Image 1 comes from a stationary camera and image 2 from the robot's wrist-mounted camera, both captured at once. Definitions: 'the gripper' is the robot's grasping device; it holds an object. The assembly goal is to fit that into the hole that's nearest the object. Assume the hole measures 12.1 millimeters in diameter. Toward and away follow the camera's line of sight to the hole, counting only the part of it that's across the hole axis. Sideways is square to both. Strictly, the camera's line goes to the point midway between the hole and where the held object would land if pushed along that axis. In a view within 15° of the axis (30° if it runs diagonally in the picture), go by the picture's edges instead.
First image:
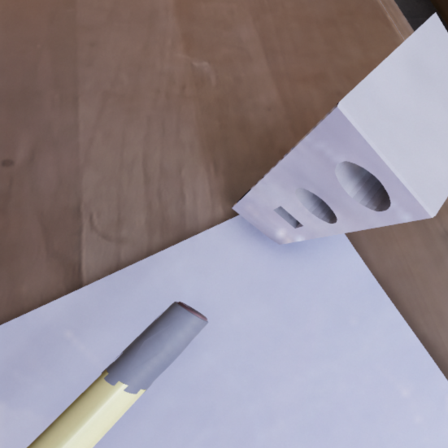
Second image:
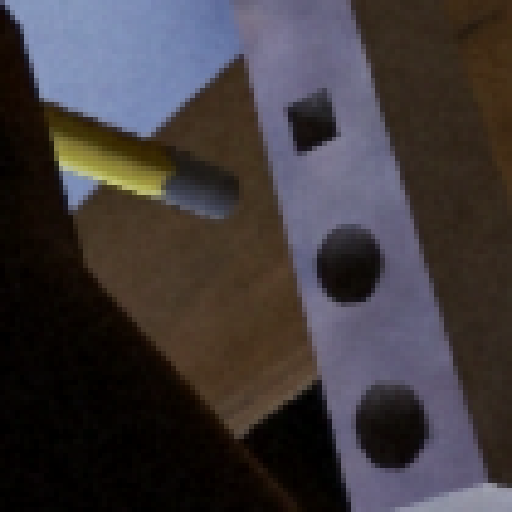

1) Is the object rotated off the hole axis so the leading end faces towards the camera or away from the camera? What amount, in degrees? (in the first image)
0 degrees
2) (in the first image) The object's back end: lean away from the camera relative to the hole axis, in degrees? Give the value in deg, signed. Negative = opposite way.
0
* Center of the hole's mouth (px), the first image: x=316, y=206
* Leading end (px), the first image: x=194, y=310
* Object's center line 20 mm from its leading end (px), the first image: x=97, y=410
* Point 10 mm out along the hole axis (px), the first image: x=288, y=237
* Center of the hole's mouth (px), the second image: x=348, y=264
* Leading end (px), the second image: x=222, y=194
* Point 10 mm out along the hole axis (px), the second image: x=306, y=249
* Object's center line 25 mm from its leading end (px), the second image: x=99, y=150
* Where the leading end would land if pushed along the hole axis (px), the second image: x=366, y=245
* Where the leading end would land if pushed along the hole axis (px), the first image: x=301, y=196
